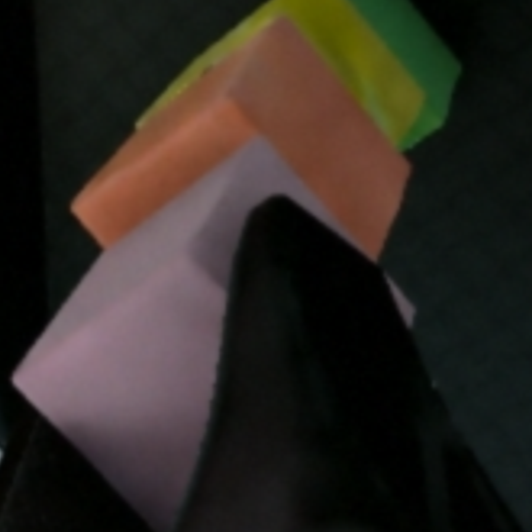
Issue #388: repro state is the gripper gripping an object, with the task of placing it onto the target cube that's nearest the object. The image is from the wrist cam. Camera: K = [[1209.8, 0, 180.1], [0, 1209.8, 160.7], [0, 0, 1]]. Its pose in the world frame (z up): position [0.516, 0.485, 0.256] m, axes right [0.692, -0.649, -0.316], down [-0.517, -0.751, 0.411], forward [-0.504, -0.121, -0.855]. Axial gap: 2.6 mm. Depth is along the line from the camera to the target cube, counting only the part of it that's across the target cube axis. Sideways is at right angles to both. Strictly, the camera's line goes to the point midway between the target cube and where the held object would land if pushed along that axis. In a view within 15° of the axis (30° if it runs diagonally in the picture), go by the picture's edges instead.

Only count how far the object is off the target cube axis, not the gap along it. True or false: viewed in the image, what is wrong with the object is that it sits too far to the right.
True
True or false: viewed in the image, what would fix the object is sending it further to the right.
False
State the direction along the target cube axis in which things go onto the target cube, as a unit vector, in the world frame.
[0.00, 0.00, -1.00]
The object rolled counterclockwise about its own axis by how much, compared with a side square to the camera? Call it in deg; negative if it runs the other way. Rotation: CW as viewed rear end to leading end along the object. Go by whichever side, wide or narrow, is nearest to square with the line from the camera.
-25
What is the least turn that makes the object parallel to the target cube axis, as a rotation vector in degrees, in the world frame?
[-1, 0, 0]
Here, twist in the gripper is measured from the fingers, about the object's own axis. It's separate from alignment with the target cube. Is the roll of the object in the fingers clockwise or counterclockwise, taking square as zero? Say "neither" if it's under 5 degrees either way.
neither
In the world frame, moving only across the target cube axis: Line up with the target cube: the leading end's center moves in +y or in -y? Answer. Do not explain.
+y
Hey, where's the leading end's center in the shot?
(253, 279)
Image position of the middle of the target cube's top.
(216, 238)
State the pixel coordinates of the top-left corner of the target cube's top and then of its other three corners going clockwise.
(64, 209), (223, 86), (379, 270), (210, 374)
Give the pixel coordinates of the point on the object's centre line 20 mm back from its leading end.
(216, 355)
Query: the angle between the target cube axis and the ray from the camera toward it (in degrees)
33
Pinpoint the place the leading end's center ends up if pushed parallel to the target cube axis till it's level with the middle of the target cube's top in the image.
(258, 270)
